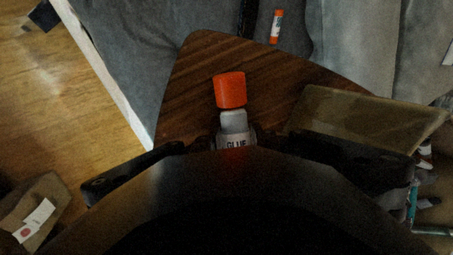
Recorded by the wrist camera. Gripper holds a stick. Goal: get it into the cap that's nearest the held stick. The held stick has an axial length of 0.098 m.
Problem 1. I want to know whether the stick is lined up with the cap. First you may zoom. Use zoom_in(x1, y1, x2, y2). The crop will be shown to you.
zoom_in(190, 80, 290, 180)
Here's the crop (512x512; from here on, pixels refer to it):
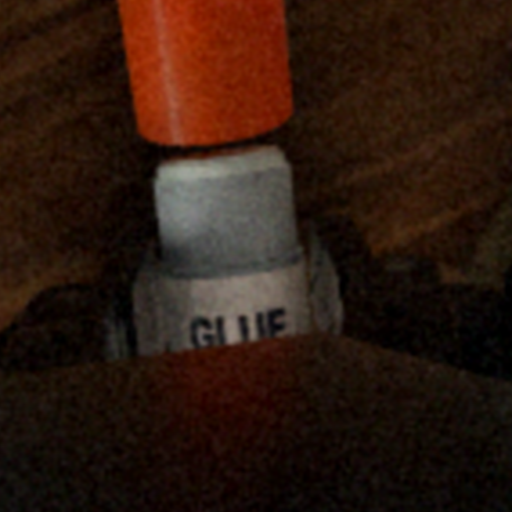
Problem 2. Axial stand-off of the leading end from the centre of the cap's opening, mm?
6.2 mm
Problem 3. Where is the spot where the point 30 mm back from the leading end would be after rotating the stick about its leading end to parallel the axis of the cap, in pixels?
(238,301)
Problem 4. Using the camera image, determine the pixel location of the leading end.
(219,152)
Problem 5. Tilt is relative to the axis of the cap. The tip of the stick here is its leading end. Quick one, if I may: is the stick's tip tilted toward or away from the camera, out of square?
Away
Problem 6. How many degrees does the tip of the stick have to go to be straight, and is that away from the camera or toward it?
16°, toward the camera
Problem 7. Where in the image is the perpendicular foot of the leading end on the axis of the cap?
(220,152)
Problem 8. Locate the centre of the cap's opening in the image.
(215,119)
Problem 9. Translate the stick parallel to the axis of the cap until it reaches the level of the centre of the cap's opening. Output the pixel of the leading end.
(214,119)
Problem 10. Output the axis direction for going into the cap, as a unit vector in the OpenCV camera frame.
[-0.14, -0.90, -0.41]
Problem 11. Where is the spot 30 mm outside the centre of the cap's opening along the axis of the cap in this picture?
(235,272)
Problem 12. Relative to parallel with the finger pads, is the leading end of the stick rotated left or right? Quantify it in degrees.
Left, 1 deg
